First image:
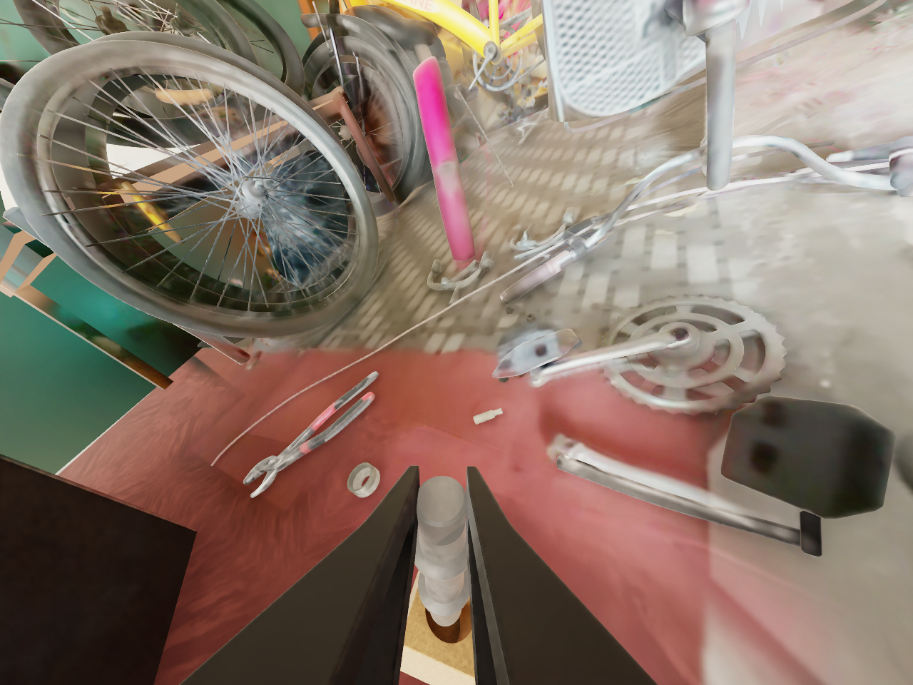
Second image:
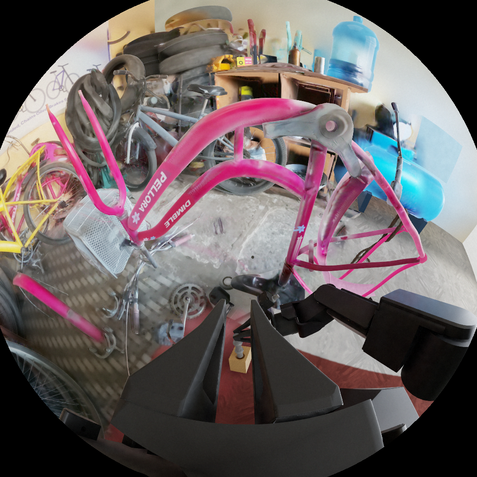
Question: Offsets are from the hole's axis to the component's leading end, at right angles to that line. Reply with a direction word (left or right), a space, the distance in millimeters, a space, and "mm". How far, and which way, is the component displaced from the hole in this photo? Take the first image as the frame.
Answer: left 4.0 mm
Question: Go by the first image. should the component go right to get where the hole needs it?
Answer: yes
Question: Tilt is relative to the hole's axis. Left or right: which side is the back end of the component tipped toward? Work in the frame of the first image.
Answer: Left
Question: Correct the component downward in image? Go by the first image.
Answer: No
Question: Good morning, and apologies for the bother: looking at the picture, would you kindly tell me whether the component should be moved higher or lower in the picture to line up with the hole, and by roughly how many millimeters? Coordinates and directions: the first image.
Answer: Higher, by 0.7 mm
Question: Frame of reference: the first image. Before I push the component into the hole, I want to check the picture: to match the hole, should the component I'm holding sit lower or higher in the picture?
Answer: higher
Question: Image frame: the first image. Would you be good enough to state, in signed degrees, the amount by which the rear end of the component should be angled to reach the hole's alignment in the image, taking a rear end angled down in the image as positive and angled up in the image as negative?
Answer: +1.5°
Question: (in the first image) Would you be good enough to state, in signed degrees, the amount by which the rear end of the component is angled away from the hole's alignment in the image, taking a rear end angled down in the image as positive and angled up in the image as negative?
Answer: -1.5°
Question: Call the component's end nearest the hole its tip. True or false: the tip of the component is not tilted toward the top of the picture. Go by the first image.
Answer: True
